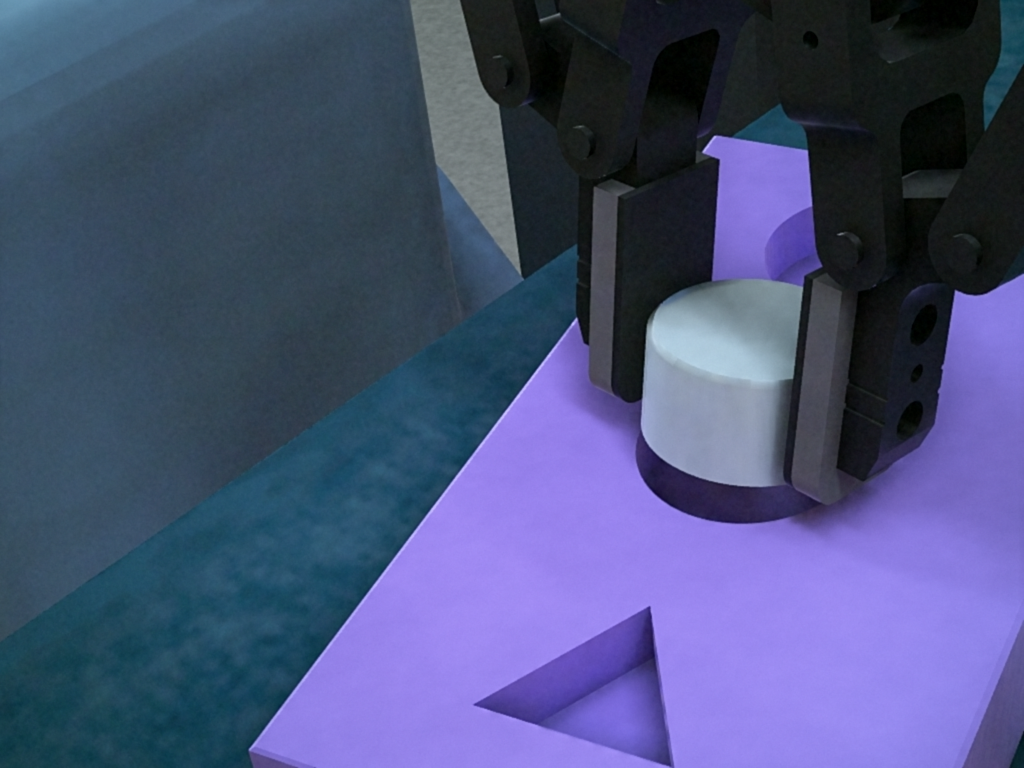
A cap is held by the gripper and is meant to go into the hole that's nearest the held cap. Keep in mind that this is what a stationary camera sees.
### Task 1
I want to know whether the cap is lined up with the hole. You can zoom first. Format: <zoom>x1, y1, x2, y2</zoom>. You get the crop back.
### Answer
<zoom>540, 270, 980, 710</zoom>
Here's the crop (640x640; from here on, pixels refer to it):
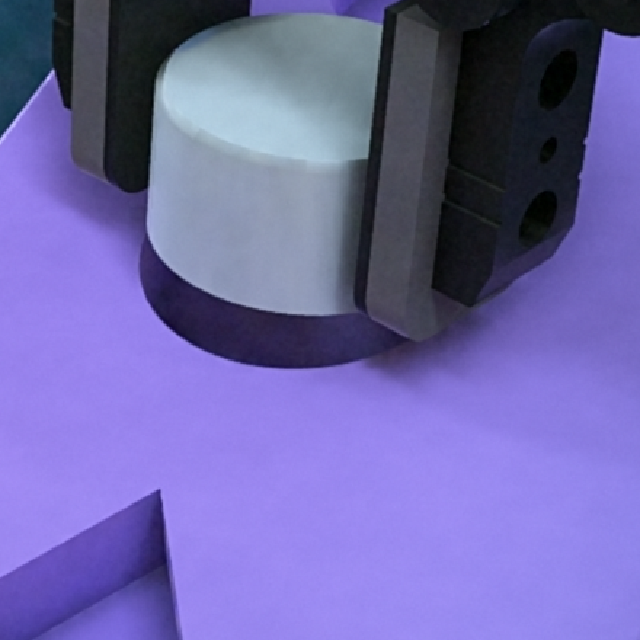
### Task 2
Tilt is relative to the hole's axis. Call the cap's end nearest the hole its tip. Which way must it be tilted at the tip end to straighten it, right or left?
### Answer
right
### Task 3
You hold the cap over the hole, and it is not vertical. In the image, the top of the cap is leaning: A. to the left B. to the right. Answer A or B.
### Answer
B
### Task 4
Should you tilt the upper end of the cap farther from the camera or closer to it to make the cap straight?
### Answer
closer
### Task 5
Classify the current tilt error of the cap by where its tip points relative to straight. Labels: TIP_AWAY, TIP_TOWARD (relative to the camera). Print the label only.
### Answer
TIP_TOWARD
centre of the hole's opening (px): [302, 254]
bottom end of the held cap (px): [300, 228]
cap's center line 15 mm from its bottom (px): [311, 109]
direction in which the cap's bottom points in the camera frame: [-0.02, 0.86, 0.51]
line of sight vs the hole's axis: 50 degrees
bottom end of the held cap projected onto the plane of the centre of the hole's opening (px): [301, 254]
